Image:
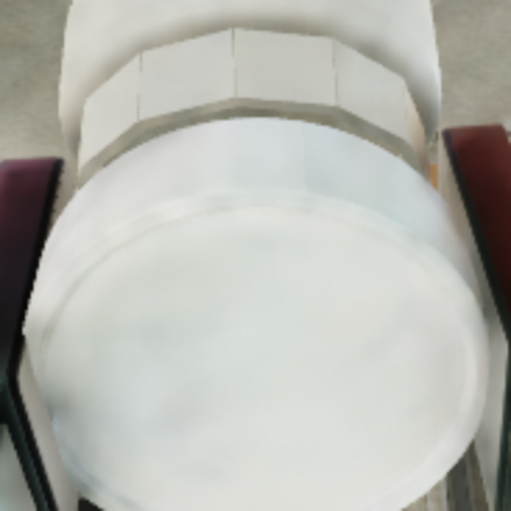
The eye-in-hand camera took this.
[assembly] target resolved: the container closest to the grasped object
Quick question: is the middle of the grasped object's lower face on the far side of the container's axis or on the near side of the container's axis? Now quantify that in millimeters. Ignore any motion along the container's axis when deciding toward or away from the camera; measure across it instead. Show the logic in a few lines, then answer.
Leading end at [258, 304], container at [252, 206]
Gap along the axis ≈ 10.9 mm
Pushed straight on, it lands at [255, 209]
Its miss has a component of 2.3 px to the far side
Scale that way ≈ 5.37 px/mm
Offset = 2.3 / 5.37 = 0.4 mm
Answer: Far side, 0.4 mm

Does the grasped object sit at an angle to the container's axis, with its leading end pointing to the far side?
Yes

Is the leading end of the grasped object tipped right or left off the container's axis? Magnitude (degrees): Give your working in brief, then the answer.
Leading end at [258, 304]
10 mm back along its center line: [259, 374]
If it were straight, that would be at [260, 401]
The difference has a component of 0.6 px left
At about 11.13 px/mm, that's 0.6 / 11.13 = 0.1 mm
Its back end leans asin(0.1 / 10) = 1° that way, so its leading end points right
Answer: Right, 1 degree

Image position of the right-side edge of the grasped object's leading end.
[474, 297]

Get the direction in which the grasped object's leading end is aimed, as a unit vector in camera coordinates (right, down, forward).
[-0.05, -0.51, 0.86]

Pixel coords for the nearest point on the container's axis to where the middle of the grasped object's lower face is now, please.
[255, 302]
